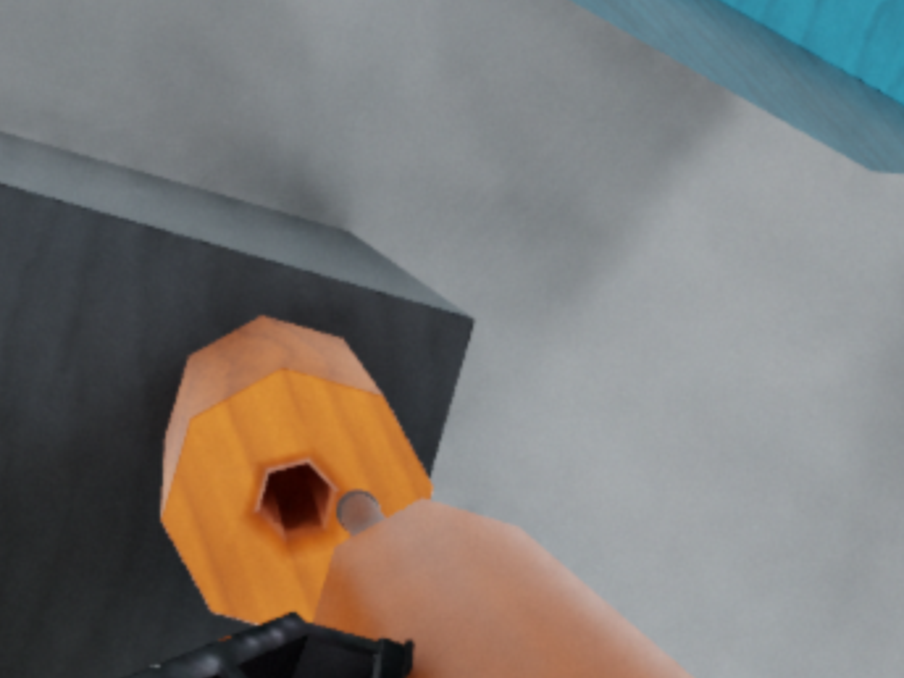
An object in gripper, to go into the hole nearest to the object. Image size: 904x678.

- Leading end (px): (355, 508)
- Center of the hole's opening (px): (297, 503)
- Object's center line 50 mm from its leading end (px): (438, 634)
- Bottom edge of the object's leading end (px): (356, 530)
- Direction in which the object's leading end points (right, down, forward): [-0.05, 0.06, 1.00]
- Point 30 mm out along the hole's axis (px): (322, 586)
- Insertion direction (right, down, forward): [-0.04, 0.00, 1.00]

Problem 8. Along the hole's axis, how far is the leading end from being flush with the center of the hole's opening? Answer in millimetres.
Unclear from nearly end-on: probably 0 to 18 mm. A side view would help.
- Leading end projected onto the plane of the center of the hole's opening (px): (347, 489)
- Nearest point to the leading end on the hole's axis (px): (303, 523)

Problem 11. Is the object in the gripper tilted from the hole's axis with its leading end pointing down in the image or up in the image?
Down

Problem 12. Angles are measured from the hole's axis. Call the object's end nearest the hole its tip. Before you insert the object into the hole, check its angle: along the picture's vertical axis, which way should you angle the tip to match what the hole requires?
Up

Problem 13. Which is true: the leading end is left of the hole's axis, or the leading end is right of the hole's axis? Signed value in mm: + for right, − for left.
4.3

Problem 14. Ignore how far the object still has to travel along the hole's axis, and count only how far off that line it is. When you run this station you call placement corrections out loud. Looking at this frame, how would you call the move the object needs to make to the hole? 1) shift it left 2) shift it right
1

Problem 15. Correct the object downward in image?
Yes

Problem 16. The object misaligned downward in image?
No
